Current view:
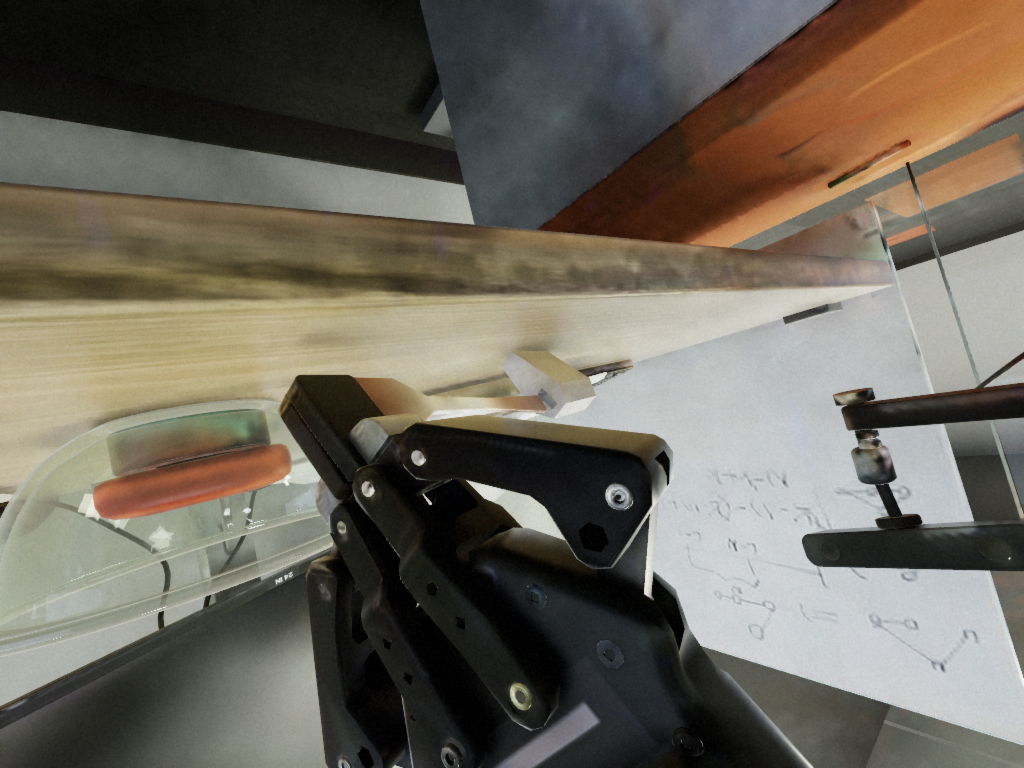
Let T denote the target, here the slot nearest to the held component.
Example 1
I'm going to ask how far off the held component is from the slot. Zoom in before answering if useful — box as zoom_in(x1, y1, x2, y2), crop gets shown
zoom_in(490, 350, 590, 450)
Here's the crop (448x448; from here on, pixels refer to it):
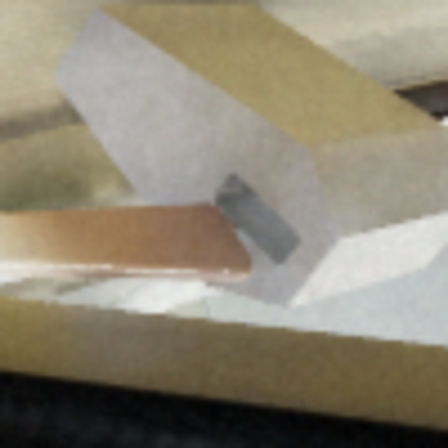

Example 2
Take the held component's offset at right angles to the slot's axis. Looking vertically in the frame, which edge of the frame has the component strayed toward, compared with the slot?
The bottom edge

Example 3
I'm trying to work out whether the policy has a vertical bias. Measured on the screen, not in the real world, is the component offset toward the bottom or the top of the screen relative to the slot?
Bottom

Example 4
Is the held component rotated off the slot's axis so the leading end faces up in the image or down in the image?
Down

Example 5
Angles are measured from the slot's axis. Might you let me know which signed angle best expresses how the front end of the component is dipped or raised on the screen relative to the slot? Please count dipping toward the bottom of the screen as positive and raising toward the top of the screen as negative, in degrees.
+5°

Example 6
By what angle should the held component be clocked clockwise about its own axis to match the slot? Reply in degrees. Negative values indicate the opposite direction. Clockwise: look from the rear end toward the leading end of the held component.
-14

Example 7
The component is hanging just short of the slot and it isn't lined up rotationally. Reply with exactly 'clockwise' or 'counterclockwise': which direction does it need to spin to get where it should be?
counterclockwise

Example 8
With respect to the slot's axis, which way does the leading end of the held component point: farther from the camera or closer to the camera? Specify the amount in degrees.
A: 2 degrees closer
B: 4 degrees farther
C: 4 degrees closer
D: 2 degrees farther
B

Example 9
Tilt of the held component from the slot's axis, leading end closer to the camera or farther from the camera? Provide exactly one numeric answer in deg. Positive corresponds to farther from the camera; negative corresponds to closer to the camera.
4

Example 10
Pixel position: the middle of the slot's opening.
(256, 218)

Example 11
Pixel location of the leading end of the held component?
(232, 242)

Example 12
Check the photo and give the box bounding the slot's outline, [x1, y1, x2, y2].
[210, 169, 303, 268]

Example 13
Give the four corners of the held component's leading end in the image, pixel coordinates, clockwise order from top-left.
(205, 215), (221, 203), (260, 269), (244, 281)

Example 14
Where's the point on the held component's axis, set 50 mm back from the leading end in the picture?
(39, 244)

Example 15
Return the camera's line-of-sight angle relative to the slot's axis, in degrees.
29 degrees

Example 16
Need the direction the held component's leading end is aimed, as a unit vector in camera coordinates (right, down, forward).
[0.50, 0.04, 0.86]

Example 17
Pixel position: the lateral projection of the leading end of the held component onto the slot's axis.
(241, 221)

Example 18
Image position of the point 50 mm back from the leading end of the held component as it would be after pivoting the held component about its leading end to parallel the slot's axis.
(21, 289)

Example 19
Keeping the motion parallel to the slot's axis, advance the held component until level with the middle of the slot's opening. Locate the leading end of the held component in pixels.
(247, 238)
